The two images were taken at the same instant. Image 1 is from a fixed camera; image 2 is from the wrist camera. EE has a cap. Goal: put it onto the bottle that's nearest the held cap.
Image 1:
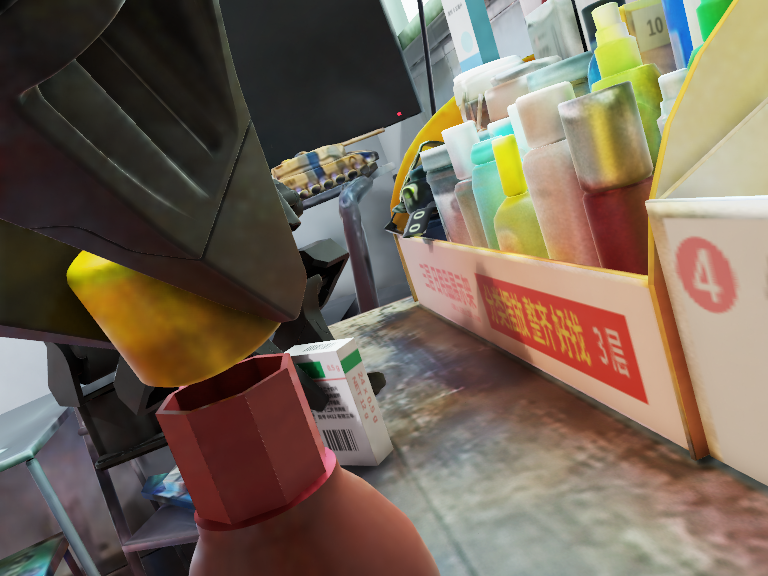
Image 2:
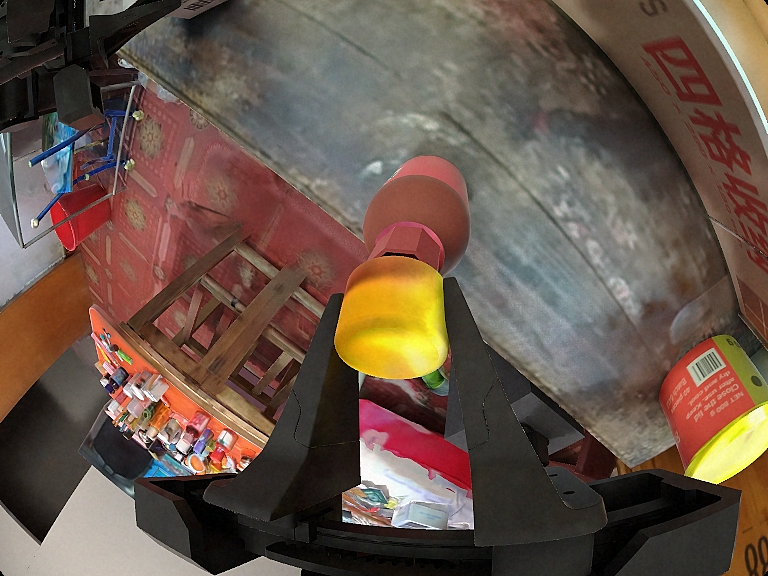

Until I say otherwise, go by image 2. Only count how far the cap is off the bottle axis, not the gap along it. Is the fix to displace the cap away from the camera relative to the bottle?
Yes

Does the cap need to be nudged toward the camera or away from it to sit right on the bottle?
Away from it

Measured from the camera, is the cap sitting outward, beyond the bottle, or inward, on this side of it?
Inward

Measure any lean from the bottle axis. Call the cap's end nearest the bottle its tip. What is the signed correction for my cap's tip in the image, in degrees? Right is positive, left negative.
9°

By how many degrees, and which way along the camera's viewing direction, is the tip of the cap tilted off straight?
14° toward the camera
